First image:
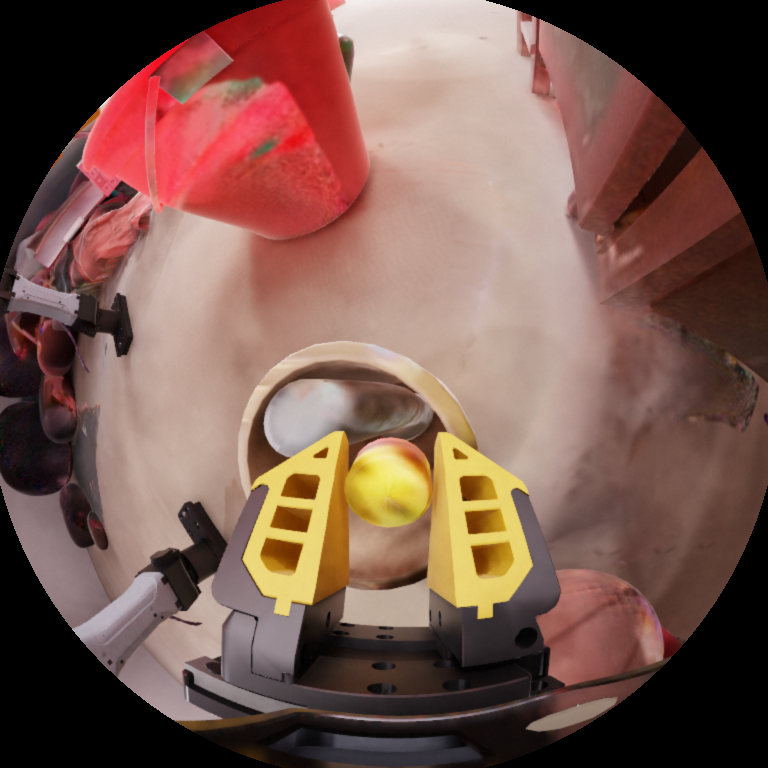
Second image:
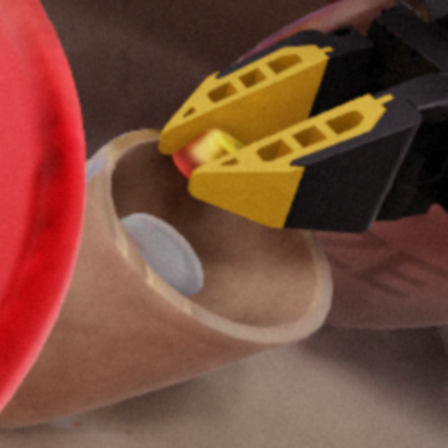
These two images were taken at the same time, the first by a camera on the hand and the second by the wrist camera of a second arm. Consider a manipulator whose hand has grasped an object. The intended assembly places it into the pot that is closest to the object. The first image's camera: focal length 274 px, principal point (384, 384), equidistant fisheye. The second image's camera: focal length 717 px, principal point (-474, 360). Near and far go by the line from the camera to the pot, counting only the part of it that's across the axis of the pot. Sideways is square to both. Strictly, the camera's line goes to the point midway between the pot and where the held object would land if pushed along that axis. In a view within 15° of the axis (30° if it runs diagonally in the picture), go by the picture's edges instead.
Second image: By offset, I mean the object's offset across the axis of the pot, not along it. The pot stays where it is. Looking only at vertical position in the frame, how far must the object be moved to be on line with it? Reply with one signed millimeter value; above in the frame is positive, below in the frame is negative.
-27 mm

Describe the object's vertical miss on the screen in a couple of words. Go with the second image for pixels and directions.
Too far up

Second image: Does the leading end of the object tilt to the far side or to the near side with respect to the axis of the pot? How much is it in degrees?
Near side, 13°

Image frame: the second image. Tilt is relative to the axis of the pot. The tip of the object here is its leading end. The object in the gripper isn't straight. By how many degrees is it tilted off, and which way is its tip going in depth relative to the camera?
13°, tip toward the camera

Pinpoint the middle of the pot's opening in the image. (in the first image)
(336, 484)

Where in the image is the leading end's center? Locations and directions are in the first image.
(391, 473)

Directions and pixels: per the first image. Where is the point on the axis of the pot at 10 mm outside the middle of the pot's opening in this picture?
(326, 491)

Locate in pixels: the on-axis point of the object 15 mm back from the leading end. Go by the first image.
(387, 493)

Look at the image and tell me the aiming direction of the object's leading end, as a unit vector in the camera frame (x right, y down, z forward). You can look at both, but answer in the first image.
[0.11, -0.15, 0.98]

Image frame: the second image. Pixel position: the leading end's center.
(197, 173)

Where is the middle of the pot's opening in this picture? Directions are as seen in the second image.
(214, 227)

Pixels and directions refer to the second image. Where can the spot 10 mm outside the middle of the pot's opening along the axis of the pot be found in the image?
(235, 216)

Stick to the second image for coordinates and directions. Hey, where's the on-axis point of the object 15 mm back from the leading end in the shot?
(230, 152)

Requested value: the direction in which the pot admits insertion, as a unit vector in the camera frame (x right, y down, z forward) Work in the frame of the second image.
[-0.16, 0.40, 0.90]

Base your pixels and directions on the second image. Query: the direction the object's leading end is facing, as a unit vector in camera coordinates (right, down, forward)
[-0.33, 0.50, 0.80]

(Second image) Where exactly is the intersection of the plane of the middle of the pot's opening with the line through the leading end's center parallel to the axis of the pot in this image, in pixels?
(186, 180)

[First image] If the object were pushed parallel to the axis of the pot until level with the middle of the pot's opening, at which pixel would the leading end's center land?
(395, 469)

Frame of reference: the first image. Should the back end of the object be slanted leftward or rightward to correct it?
It should be slanted leftward.

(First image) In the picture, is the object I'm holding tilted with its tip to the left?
Yes

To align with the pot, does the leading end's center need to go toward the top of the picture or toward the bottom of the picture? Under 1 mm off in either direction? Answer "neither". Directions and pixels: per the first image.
Down
